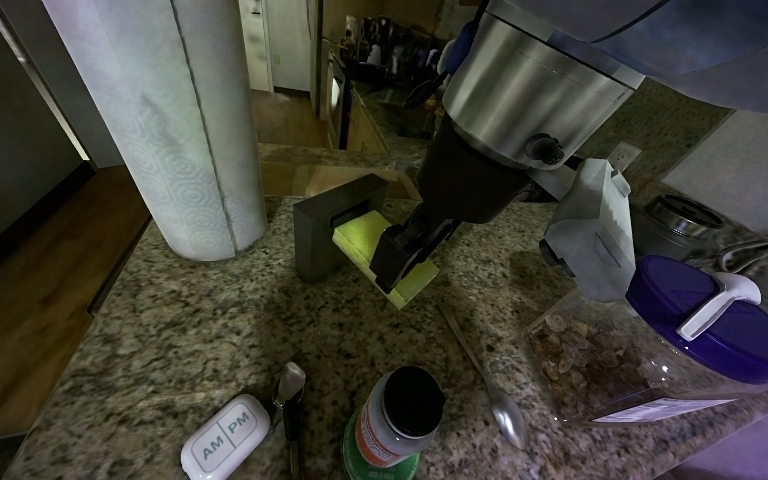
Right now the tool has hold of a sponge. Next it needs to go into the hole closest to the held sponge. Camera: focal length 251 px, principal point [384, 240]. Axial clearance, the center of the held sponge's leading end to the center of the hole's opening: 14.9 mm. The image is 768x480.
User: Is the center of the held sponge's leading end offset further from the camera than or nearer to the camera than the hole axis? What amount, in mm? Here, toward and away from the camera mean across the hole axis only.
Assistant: Unclear from this view: probably between 15.0 mm nearer and 4.0 mm nearer. A closer look or another angle would help.

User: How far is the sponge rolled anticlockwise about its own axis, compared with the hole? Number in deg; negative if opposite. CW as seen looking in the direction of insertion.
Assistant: 0

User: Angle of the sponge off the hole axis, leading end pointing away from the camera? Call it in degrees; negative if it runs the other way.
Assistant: -4

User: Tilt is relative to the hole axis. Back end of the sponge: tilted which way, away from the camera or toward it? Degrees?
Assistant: Away from the camera, 4°

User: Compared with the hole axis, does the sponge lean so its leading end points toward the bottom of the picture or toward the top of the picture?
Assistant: Up

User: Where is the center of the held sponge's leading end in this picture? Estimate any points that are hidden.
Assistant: [353, 223]

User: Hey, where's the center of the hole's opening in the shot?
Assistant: [350, 214]

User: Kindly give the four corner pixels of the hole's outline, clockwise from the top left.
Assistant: [330, 217], [369, 198], [367, 211], [329, 232]

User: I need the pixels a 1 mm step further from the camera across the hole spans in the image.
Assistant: 0.4

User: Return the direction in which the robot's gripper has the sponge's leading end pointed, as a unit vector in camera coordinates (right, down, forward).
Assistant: [-0.69, -0.66, 0.29]

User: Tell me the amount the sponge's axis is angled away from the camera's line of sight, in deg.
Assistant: 66°

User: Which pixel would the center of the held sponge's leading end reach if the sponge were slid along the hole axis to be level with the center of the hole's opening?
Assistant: [345, 217]

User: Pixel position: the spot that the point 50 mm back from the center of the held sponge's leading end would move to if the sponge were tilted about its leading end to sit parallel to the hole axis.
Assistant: [383, 245]
